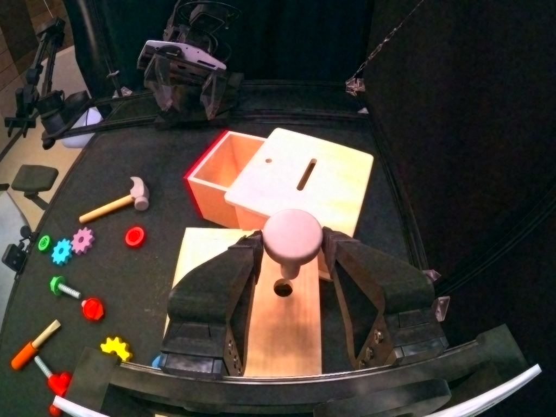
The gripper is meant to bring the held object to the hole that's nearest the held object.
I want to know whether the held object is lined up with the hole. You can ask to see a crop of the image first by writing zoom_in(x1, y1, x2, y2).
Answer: zoom_in(230, 220, 330, 320)
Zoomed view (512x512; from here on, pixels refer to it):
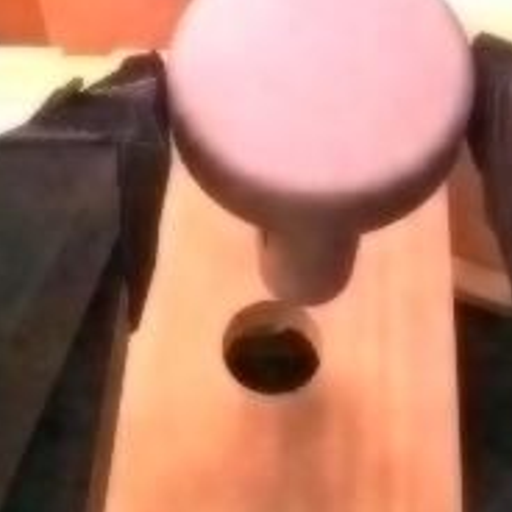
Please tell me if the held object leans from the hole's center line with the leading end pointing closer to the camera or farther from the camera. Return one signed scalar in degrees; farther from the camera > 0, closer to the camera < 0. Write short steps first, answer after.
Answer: Leading end at [305, 264]
50 mm back along its center line: [320, 86]
If it were straight, that would be at [322, 91]
The difference has a component of 5.0 px farther from the camera
At about 7.77 px/mm, that's 5.0 / 7.77 = 0.6 mm
Its top leans asin(0.6 / 50) = 1° that way, so its leading end points closer to the camera
Final answer: -1
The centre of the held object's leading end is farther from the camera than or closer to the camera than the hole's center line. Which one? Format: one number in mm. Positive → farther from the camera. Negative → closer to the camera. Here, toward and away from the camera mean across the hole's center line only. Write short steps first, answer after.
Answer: Leading end at [305, 264], hole at [272, 346]
Gap along the axis ≈ 26.2 mm
Pushed straight in, it lands at [299, 325]
Its miss has a component of 23.0 px farther from the camera
Scale that way ≈ 5.76 px/mm
Offset = 23.0 / 5.76 = 4.0 mm
Final answer: 4.0
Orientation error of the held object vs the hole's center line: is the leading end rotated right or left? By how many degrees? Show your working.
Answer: Leading end at [305, 264]
50 mm back along its center line: [320, 86]
If it were straight, that would be at [322, 91]
The difference has a component of 2.9 px left
At about 9.02 px/mm, that's 2.9 / 9.02 = 0.3 mm
Its top leans asin(0.3 / 50) = 0° that way
Final answer: 0 degrees
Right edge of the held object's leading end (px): [353, 267]
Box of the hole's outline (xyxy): [221, 299, 323, 394]
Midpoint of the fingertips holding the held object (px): [316, 67]
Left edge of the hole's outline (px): [221, 342]
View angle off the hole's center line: 19 degrees
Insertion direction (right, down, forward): [0.00, 0.60, 0.80]
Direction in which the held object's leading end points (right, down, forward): [0.01, 0.61, 0.79]
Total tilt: 1 degree
